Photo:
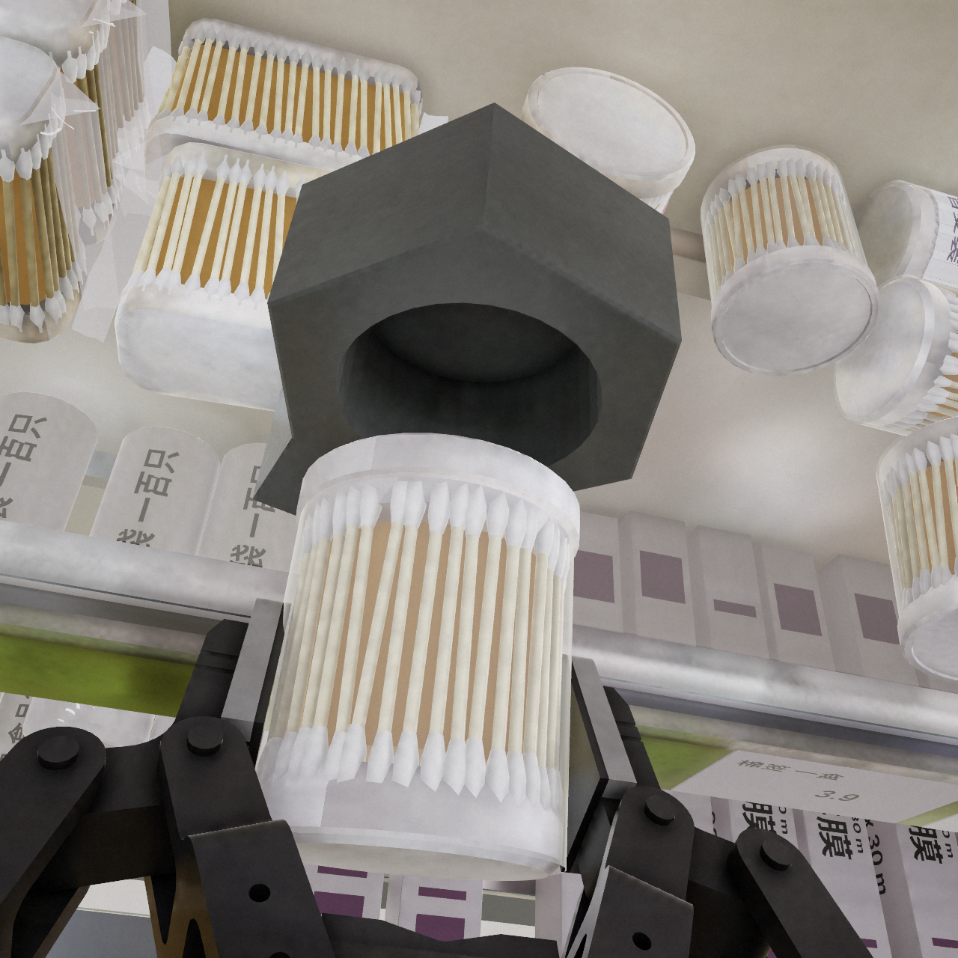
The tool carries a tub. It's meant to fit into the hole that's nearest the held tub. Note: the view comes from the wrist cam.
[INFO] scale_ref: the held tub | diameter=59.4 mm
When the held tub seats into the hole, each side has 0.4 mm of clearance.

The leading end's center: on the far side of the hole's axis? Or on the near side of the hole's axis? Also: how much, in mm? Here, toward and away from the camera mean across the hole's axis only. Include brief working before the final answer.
Leading end at (441, 504), hole at (468, 402)
Gap along the axis ≈ 24.8 mm
Pushed straight in, it lands at (450, 416)
Its miss has a component of 15.8 px to the far side
Scale that way ≈ 2.8 px/mm
Offset = 15.8 / 2.8 = 5.6 mm
Answer: far side, 5.6 mm
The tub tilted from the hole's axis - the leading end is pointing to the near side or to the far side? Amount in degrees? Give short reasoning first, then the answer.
Leading end at (441, 504)
50 mm back along its center line: (415, 740)
If it were straight, that would be at (417, 732)
The difference has a component of 9.8 px to the far side
At about 1.79 px/mm, that's 9.8 / 1.79 = 5.5 mm
Its back end leans asin(5.5 / 50) = 6° that way, so its leading end points to the near side
Answer: near side, 6°
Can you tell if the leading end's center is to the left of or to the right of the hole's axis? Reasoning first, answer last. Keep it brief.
Leading end at (441, 504), hole at (468, 402)
Gap along the axis ≈ 24.8 mm
Pushed straight in, it lands at (450, 416)
Its miss has a component of 16.7 px left
Scale that way ≈ 4.35 px/mm
Offset = 16.7 / 4.35 = 3.8 mm
Answer: left
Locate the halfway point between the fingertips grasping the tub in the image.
(418, 673)
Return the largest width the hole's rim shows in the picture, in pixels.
267 px
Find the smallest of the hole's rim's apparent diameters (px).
174 px
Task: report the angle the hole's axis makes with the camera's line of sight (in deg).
49°
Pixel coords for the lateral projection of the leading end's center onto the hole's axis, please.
(460, 491)
